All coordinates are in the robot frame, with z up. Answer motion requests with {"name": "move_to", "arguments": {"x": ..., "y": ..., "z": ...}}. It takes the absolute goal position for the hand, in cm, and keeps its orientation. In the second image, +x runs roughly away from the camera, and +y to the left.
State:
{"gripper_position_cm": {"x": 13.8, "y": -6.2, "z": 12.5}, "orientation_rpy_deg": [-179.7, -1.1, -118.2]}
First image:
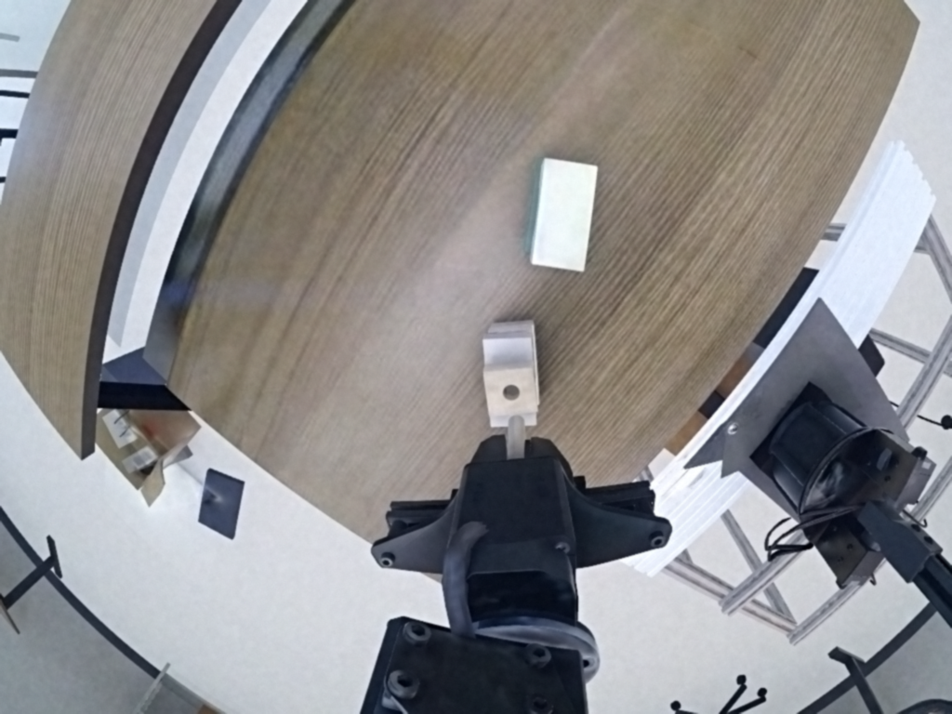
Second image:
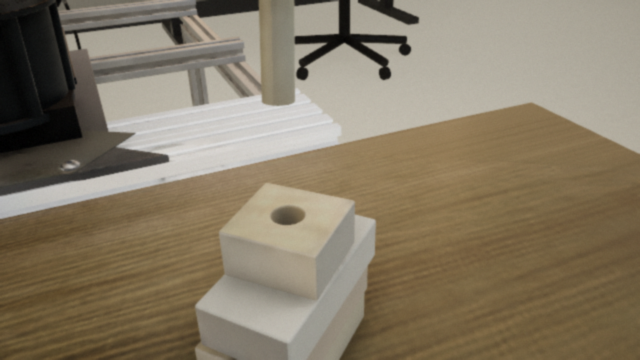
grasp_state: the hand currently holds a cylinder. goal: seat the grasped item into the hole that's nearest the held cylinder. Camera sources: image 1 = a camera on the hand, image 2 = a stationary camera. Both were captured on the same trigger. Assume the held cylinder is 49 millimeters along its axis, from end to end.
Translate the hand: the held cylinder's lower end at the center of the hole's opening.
{"name": "move_to", "arguments": {"x": 13.3, "y": -6.3, "z": 9.2}}
